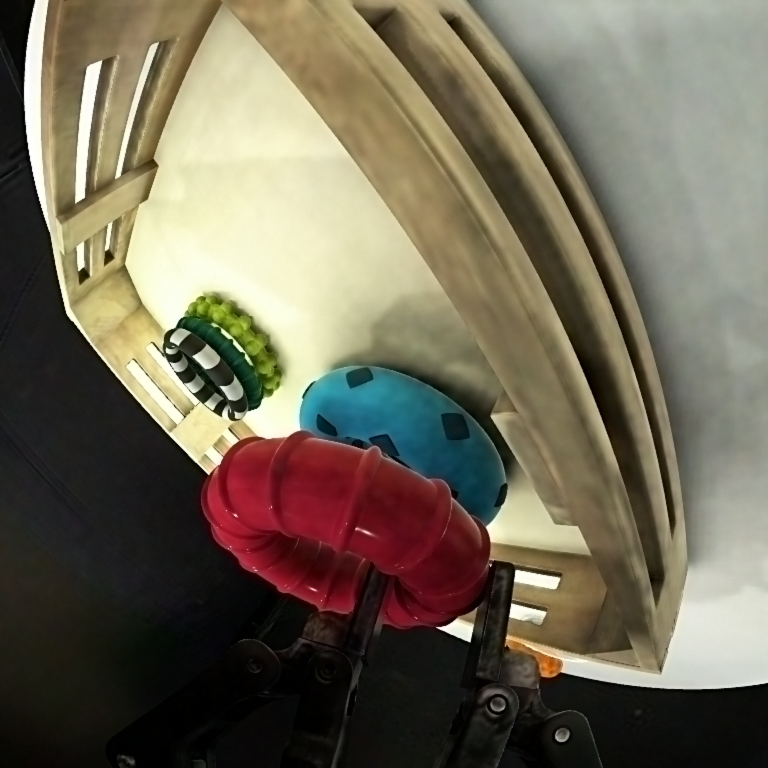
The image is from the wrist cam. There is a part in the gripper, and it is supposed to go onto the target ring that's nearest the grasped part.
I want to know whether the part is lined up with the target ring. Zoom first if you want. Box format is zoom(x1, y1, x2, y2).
zoom(170, 240, 630, 700)
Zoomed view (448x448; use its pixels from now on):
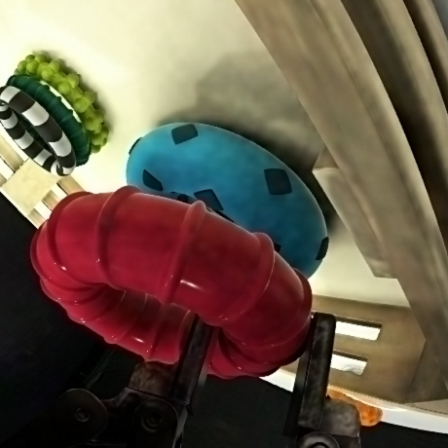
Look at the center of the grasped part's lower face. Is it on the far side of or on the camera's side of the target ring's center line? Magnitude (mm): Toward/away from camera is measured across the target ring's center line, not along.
24 mm to the camera's side
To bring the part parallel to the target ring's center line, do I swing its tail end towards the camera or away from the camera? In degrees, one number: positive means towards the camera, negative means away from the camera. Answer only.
-13
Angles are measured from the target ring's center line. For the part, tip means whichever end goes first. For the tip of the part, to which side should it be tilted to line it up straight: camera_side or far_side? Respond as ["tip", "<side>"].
["tip", "camera_side"]
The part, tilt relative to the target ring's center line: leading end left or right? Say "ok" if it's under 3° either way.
left
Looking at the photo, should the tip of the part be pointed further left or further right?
It should be pointed further right.
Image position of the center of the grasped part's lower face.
(180, 266)
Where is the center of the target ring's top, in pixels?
(203, 241)
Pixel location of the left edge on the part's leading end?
(72, 215)
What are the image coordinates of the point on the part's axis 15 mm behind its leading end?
(165, 303)
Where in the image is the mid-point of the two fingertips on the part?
(267, 313)
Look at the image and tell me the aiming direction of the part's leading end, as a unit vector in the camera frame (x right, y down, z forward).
[0.28, -0.63, 0.72]
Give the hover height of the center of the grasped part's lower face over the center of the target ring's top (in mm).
21
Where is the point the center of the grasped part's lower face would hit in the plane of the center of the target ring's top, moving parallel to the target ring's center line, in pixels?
(211, 220)
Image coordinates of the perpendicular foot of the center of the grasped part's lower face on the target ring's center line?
(176, 281)
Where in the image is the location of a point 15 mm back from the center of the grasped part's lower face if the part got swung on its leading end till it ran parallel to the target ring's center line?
(156, 301)
